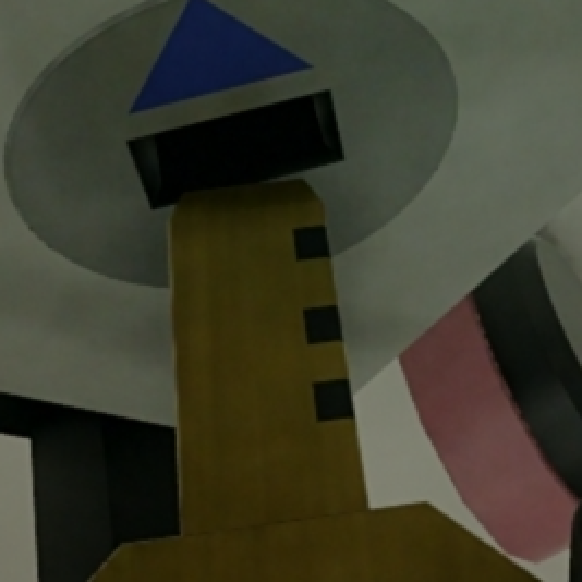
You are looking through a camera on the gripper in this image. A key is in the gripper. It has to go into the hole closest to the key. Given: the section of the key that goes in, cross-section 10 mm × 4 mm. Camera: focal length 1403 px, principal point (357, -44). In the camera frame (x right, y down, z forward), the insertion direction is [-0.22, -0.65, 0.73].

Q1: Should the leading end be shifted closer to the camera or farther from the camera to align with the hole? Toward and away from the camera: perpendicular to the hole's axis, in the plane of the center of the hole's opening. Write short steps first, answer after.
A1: Leading end at (244, 192), hole at (239, 150)
Gap along the axis ≈ 1.4 mm
Pushed straight in, it lands at (240, 176)
Its miss has a component of 25.0 px farther from the camera
Scale that way ≈ 9.77 px/mm
Offset = 25.0 / 9.77 = 2.6 mm
Answer: closer
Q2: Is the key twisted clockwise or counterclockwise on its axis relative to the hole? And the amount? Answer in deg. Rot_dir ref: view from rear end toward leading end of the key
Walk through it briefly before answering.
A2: Across its leading end, its midline runs from (175, 200) to (311, 184)
Matched to the hole, that would run from (176, 205) to (311, 179)
So it's rolled about 6° clockwise
Answer: 6° clockwise
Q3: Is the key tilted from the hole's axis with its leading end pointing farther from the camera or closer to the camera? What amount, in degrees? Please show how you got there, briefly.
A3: Leading end at (244, 192)
20 mm back along its center line: (271, 472)
If it were straight, that would be at (301, 469)
The difference has a component of 3.3 px closer to the camera
At about 8.95 px/mm, that's 3.3 / 8.95 = 0.4 mm
Its rear end leans asin(0.4 / 20) = 1° that way, so its leading end points farther from the camera
Answer: 1° farther
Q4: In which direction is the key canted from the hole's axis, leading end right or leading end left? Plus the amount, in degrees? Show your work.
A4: Leading end at (244, 192)
20 mm back along its center line: (271, 472)
If it were straight, that would be at (301, 469)
The difference has a component of 30.1 px left
At about 18.16 px/mm, that's 30.1 / 18.16 = 1.7 mm
Its rear end leans asin(1.7 / 20) = 5° that way, so its leading end points right
Answer: 5° right
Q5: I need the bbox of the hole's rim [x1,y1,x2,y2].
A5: [138, 97, 334, 201]
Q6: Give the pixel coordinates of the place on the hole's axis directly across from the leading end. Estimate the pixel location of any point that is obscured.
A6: (242, 167)
